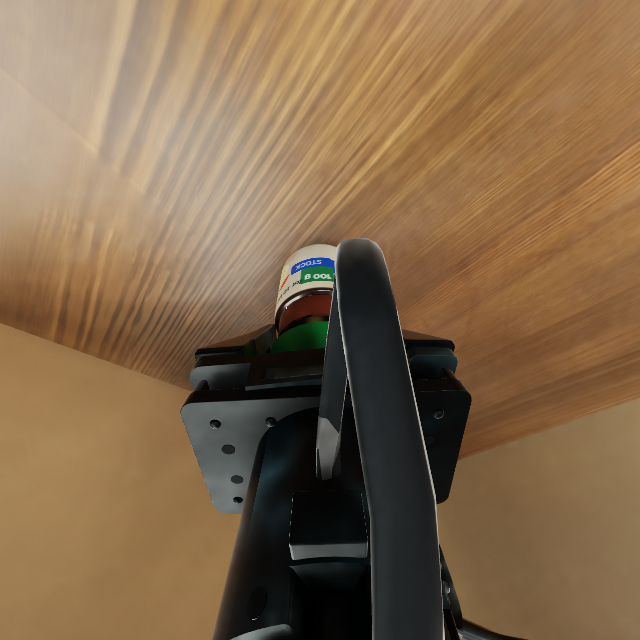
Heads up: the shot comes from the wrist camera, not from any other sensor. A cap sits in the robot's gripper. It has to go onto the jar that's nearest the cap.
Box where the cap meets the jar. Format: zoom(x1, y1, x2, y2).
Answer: zoom(250, 260, 430, 440)
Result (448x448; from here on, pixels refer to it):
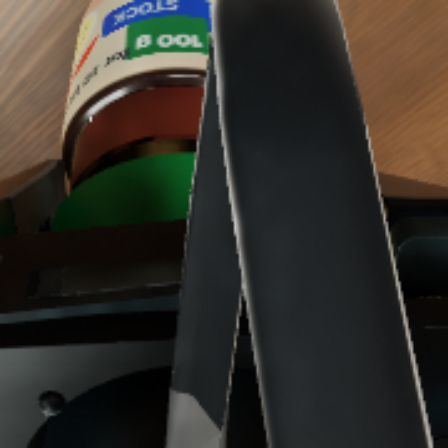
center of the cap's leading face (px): (182,242)
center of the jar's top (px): (178,215)
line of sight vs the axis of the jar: 49°
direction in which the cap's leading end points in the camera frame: [-0.02, -0.72, 0.69]
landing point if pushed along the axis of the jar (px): (181,214)
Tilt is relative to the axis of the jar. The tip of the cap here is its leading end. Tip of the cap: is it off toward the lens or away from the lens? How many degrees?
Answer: Toward the lens, 3°
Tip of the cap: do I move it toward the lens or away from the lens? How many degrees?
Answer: Away from the lens, 3°
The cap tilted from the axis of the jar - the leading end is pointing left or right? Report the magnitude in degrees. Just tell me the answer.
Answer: 0°
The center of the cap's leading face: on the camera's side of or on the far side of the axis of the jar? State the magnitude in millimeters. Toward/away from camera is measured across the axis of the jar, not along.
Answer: camera's side, 0.5 mm
